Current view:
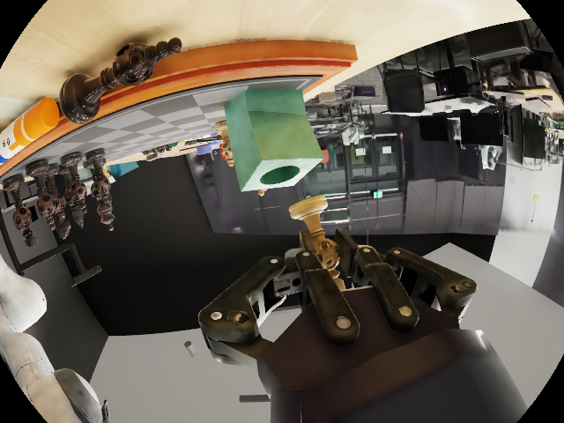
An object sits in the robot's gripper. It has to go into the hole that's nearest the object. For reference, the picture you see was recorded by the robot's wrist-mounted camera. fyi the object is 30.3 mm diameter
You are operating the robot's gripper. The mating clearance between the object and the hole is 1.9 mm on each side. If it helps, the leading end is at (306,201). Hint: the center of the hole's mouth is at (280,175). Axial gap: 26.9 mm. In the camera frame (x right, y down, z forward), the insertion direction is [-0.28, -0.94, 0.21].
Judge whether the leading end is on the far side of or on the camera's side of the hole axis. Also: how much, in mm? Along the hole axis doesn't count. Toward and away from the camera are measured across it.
Hard to tell from this view: somewhere between 6.0 mm to the camera's side and 4.0 mm to the far side. I'd look again from closer, or from another side.
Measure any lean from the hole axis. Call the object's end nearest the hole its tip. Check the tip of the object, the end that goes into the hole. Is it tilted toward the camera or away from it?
Toward the camera
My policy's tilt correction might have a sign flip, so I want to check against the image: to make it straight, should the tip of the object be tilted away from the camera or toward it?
The tip should be tilted away from the camera.
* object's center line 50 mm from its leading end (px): (326,262)
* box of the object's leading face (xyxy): [288, 193, 324, 207]
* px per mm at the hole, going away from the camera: 0.4
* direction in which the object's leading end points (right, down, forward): [-0.30, -0.94, 0.16]
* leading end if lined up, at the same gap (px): (289,206)
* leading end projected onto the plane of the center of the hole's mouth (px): (295,170)
